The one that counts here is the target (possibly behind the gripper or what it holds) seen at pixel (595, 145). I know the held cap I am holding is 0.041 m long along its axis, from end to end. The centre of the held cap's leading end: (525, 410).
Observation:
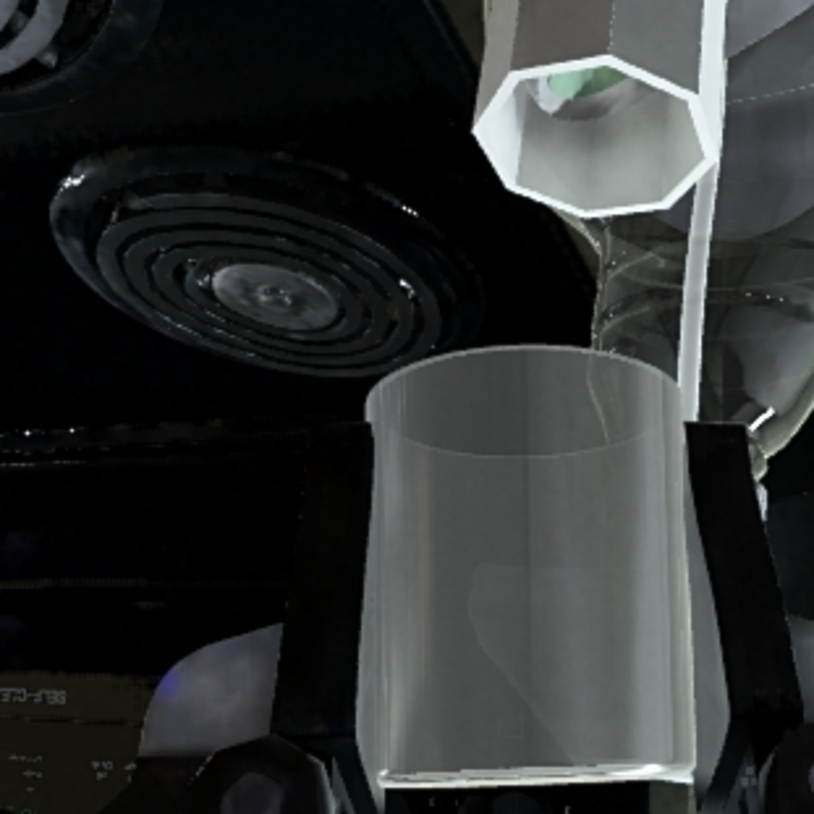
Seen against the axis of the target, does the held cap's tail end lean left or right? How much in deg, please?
right, 8 deg

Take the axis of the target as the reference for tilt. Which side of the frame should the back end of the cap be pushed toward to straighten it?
Left

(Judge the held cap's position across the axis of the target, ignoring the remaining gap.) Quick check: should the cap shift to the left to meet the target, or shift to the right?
It should shift to the right.

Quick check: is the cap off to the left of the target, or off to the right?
It's off to the left.

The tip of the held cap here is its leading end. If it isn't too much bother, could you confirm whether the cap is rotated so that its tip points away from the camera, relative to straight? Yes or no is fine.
No

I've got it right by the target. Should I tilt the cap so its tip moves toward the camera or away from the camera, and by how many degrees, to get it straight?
Tip away from the camera, 4°

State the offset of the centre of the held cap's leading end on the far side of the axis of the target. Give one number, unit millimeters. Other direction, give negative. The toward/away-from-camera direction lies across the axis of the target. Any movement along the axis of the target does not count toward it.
4
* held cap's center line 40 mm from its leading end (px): (535, 772)
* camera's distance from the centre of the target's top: 13.5 cm
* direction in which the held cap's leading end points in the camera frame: [-0.04, -0.96, 0.28]
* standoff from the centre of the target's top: 35 mm
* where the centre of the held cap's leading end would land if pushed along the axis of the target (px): (554, 161)
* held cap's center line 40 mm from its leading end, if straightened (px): (483, 769)
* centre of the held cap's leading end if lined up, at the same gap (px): (569, 399)
